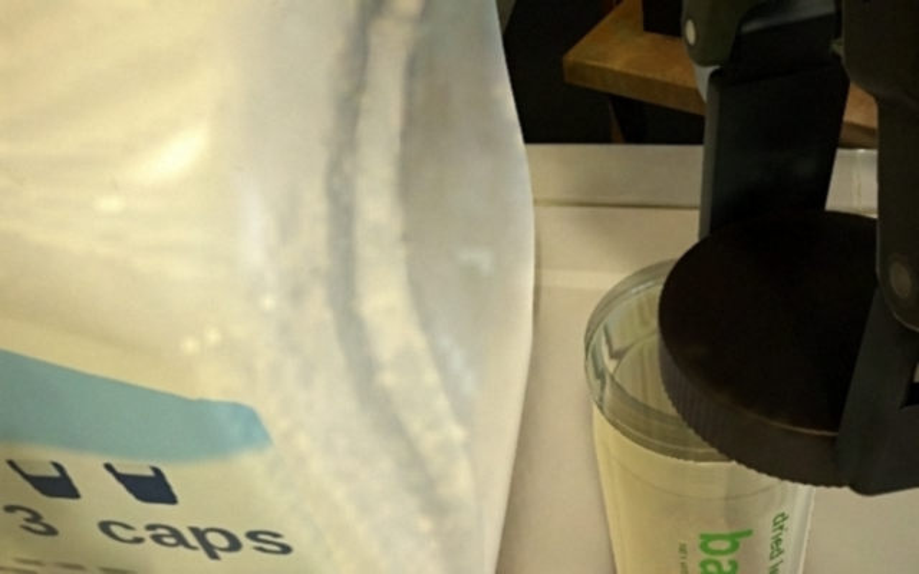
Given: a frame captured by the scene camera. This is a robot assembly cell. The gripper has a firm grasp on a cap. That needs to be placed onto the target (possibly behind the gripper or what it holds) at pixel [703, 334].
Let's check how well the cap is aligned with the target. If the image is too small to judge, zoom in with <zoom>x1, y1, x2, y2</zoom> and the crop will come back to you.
<zoom>399, 54, 919, 574</zoom>
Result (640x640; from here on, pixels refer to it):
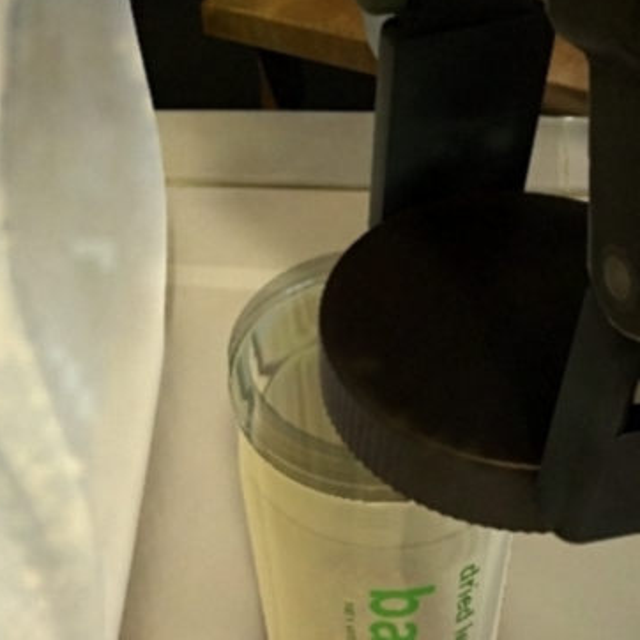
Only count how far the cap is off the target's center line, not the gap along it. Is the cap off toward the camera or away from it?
toward
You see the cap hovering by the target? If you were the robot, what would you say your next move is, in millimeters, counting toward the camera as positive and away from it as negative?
-8 mm
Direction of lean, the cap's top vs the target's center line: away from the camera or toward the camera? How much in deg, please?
0.6° away
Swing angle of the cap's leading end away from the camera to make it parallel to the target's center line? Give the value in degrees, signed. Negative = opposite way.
0.6
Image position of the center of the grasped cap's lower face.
x=507, y=375
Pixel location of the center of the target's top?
x=374, y=345
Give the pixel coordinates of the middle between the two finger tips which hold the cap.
x=520, y=368
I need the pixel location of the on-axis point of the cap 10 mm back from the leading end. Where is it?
x=514, y=326
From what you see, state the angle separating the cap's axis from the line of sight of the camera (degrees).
41.2
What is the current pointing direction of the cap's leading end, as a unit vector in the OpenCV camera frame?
[0.19, 0.71, 0.68]
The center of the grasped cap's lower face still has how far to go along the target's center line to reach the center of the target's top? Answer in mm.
5 mm
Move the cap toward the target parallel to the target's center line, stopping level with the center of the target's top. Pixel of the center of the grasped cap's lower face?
x=504, y=396
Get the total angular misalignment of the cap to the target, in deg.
1.0
